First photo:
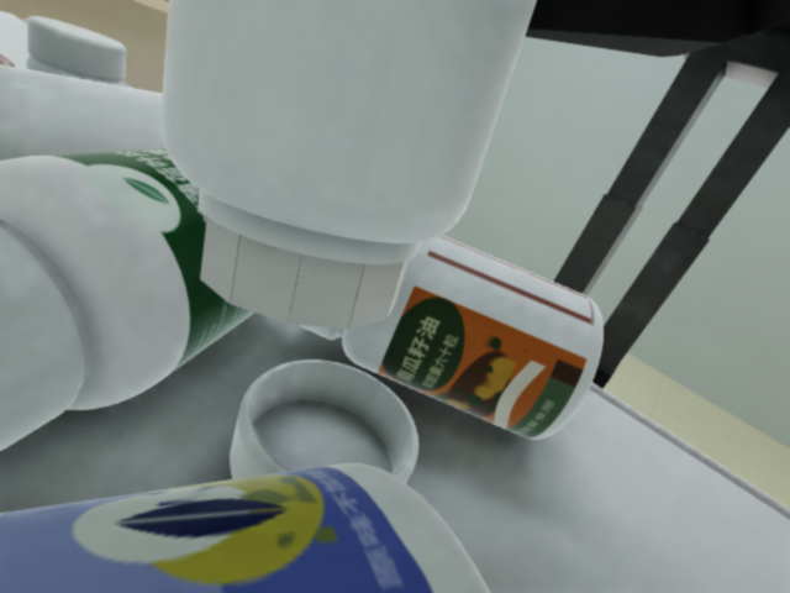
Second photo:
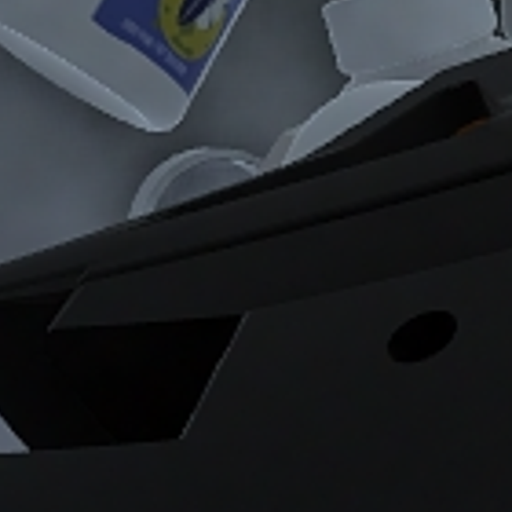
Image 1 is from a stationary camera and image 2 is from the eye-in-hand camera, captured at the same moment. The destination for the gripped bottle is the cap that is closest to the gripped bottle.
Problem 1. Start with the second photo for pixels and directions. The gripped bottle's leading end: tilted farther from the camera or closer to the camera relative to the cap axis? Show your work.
If it were straight, the gripped bottle would be seen about 26° from end-on
It's seen about 33° from end-on
Its tail end leans 33 - 26 = 7° farther from the camera, so its leading end points closer to the camera
Final answer: Closer
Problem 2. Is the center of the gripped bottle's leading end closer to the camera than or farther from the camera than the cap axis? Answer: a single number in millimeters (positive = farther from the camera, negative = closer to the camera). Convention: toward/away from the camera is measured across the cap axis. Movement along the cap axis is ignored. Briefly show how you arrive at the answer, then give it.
The second photo: leading end at [327, 203], cap at [226, 239]
The first photo: leading end at [303, 281], cap at [335, 415]
Let g be the gap along the axis, d the offset away from the second photo's camera, and s the offset downward in the second photo
s ≈ -12.8 mm
In the second photo it looks 16.3 mm out along the axis: 0.35 g + 0.93 d + 0.09 s = 16.3
In the first photo it looks 19.4 mm out along the axis: 0.74 g + 0.47 d + 0.49 s = 19.4
Solving: g = 29.9 mm, d = 7.5 mm
Final answer: +7.5
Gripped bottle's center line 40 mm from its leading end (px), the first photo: [355, 29]
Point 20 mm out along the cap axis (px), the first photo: [364, 343]
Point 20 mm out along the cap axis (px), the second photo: [259, 251]
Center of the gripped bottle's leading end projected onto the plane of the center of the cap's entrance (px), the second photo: [269, 192]
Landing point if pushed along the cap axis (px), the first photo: [267, 405]
